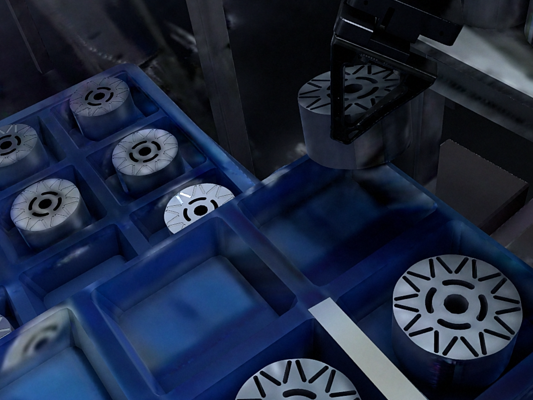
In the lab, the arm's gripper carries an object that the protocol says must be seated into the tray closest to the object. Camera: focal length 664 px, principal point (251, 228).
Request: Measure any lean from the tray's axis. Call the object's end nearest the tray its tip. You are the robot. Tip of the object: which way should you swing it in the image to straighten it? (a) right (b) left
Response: b
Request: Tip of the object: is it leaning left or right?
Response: Right.
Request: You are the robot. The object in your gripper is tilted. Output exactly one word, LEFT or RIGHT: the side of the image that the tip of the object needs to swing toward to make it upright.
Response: LEFT
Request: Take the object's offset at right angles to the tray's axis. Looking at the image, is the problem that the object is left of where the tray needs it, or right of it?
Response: It's right of it.
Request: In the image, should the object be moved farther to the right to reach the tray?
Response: No
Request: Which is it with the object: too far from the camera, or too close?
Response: Too far from the camera, 33.5 mm.
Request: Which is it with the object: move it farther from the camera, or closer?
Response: Move it closer to the camera, 33.5 mm.
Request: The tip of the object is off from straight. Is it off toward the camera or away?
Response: toward
